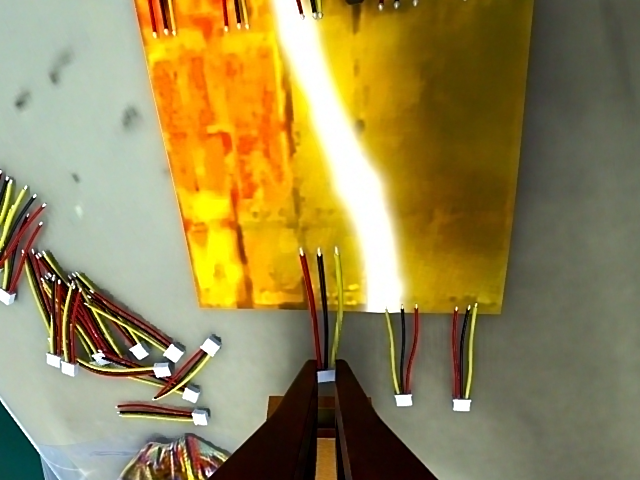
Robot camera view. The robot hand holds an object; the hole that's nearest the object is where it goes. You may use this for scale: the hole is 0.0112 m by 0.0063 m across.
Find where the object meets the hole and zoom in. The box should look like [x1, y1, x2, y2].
[200, 300, 370, 470]
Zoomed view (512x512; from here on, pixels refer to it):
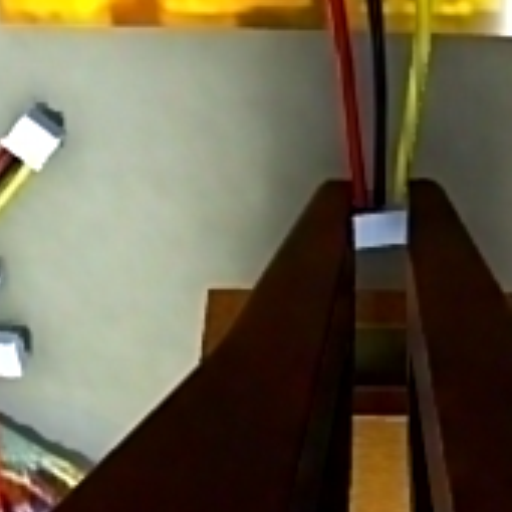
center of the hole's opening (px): (371, 356)
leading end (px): (378, 236)
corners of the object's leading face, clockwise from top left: (346, 227), (406, 220), (410, 244), (349, 252)
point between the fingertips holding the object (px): (381, 226)
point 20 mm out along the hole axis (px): (378, 250)
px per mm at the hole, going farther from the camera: 9.3
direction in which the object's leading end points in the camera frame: [-0.01, 0.78, 0.62]
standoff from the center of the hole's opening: 14.9 mm
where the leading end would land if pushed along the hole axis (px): (373, 313)
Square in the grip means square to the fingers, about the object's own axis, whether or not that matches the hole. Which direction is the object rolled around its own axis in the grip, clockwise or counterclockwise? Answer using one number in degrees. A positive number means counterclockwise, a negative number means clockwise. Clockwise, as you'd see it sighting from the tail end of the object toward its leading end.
+8.7
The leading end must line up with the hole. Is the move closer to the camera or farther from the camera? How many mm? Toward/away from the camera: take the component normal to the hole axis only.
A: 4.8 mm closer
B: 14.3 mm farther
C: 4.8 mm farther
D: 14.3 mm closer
A
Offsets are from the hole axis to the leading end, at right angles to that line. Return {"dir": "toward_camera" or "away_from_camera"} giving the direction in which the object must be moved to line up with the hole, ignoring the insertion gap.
{"dir": "toward_camera"}
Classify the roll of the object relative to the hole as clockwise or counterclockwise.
counterclockwise
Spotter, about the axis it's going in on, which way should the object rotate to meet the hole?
Clockwise
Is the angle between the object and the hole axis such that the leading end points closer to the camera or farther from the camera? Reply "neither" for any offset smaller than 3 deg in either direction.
neither
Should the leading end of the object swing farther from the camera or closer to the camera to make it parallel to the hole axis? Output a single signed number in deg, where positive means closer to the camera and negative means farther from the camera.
+1.5
